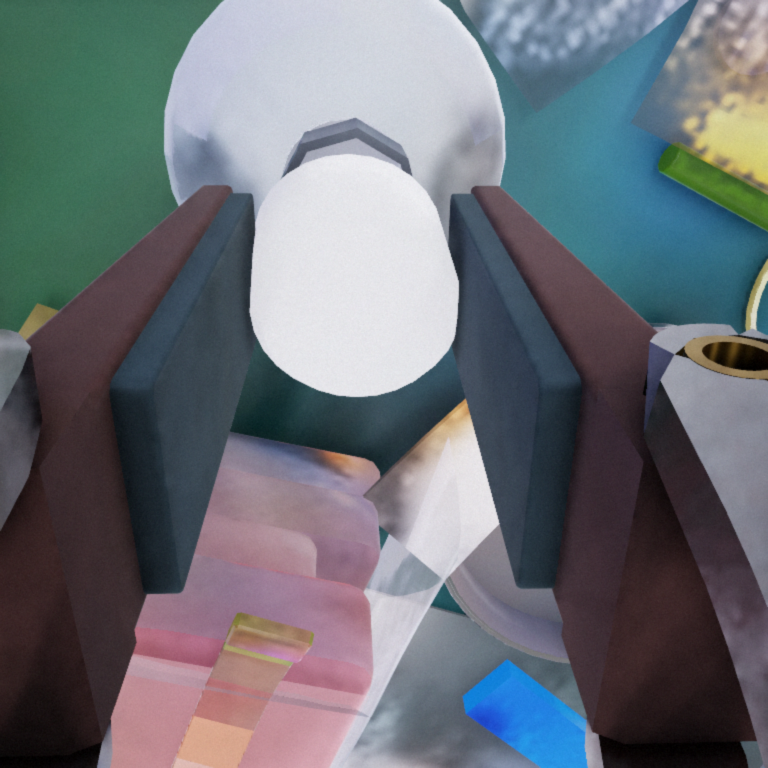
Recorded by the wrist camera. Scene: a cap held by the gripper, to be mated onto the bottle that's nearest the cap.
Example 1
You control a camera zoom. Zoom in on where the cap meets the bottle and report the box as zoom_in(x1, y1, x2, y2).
zoom_in(160, 80, 470, 390)
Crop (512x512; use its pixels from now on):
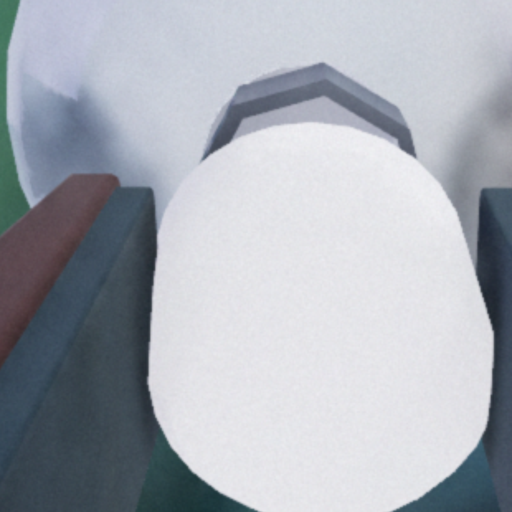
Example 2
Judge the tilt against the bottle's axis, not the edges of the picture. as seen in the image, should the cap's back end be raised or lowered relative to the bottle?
it should be raised.
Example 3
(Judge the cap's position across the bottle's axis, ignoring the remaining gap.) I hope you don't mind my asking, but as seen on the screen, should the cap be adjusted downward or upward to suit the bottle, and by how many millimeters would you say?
Upward, 3.7 mm
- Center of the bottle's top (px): [310, 207]
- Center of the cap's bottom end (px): [312, 274]
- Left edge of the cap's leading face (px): [154, 275]
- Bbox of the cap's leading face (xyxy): [155, 123, 467, 404]
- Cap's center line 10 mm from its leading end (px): [312, 331]
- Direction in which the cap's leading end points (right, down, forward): [-0.04, -0.62, 0.79]
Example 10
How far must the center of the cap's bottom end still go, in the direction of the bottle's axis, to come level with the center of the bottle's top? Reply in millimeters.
Hard to tell from nearly end-on: probably 8 to 21 mm. A look from the side would help.
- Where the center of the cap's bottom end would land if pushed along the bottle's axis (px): [311, 245]
